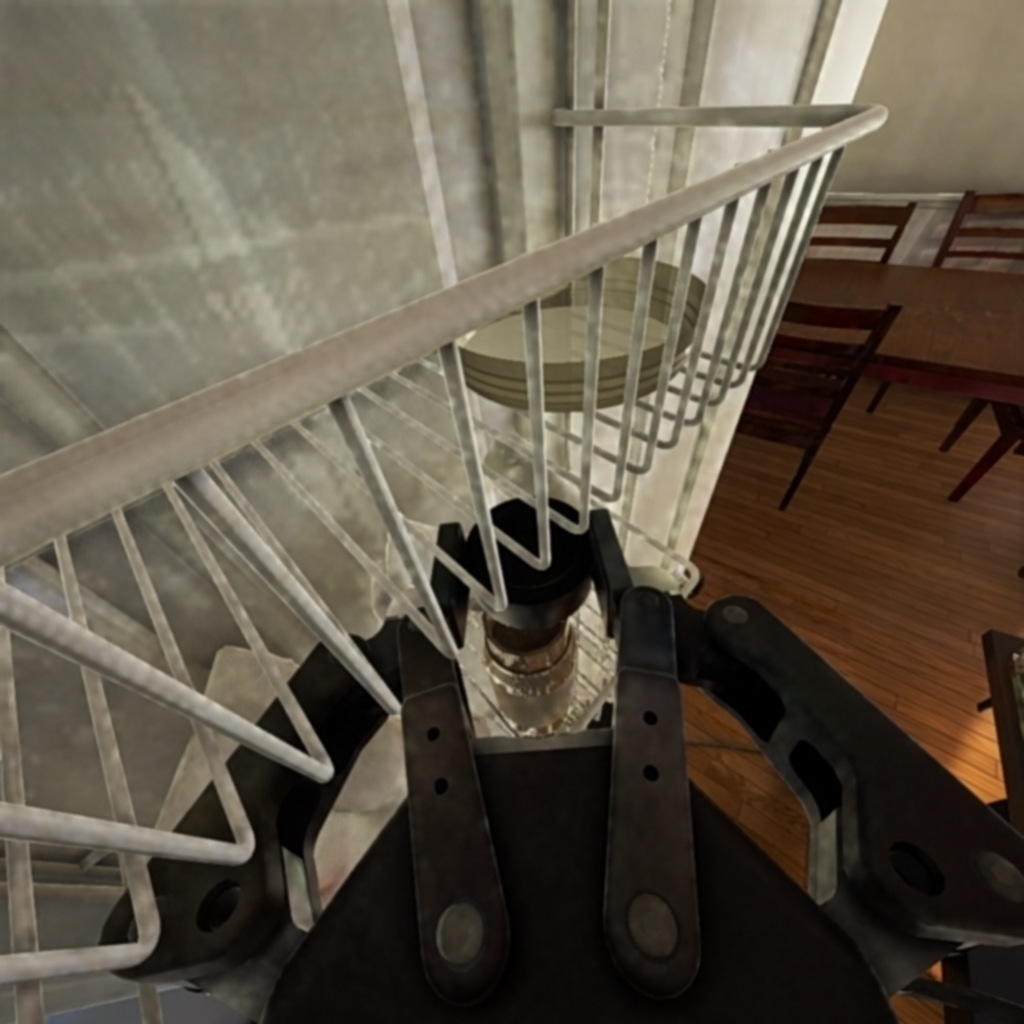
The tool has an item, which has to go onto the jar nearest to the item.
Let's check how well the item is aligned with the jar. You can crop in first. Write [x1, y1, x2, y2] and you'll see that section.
[420, 460, 670, 710]
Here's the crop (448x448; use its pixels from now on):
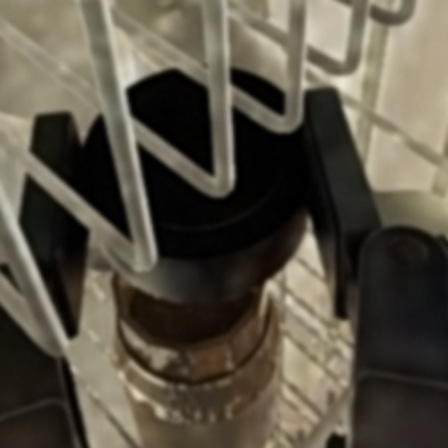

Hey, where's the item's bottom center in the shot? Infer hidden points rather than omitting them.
[200, 202]

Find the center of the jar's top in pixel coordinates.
[187, 277]

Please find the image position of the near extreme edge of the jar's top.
[197, 352]

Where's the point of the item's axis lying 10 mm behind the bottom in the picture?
[196, 175]

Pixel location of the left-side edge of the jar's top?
[110, 288]

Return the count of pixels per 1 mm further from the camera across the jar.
3.6

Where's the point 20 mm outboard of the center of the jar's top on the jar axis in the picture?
[180, 233]

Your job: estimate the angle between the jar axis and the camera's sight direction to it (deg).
30

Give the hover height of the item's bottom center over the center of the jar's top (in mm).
38.8

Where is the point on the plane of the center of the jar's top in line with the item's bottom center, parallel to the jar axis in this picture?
[211, 295]

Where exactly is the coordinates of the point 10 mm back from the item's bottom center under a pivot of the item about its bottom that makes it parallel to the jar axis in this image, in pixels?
[196, 172]

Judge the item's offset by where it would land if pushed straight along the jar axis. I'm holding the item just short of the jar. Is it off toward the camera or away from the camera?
It's off toward the camera.

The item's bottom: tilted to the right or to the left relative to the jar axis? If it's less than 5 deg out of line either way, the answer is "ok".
ok

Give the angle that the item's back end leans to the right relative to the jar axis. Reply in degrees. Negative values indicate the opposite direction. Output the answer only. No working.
-1

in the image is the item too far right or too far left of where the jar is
too far right

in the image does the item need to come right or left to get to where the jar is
left

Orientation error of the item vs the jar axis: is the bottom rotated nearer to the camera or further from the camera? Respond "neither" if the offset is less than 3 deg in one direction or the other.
further

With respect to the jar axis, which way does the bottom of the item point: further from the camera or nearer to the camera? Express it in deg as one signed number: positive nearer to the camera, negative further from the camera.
-4
